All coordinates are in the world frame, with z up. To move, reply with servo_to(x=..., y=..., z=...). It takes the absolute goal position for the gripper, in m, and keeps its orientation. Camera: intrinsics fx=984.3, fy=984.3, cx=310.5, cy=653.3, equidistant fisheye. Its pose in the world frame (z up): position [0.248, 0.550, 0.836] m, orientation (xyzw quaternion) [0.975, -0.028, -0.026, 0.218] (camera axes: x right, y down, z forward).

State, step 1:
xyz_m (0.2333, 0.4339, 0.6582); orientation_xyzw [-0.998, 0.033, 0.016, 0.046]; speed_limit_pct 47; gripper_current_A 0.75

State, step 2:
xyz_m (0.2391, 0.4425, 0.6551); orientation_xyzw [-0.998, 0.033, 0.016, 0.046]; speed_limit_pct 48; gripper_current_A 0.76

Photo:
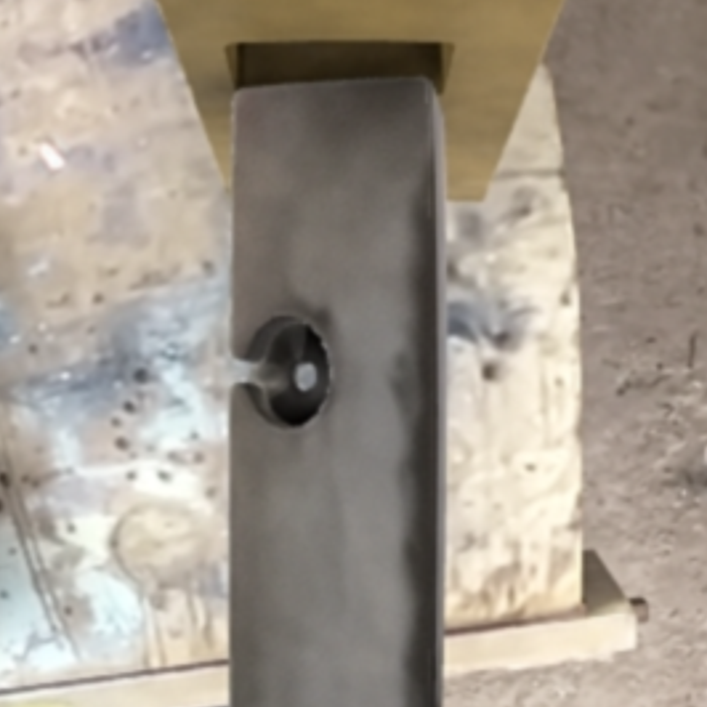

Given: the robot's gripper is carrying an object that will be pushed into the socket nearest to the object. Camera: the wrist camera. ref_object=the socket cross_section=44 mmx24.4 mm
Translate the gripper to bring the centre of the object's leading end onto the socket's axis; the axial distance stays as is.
servo_to(x=0.2396, y=0.4456, z=0.6643)

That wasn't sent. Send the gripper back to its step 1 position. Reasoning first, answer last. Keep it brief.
Now at (0.2391, 0.4425, 0.6551)
Move by (-0.0058, -0.0086, 0.0031)
x: 0.2391 - 0.0058 = 0.2333
y: 0.4425 - 0.0086 = 0.4339
z: 0.6551 + 0.0031 = 0.6582
Final answer: servo_to(x=0.2333, y=0.4339, z=0.6582)
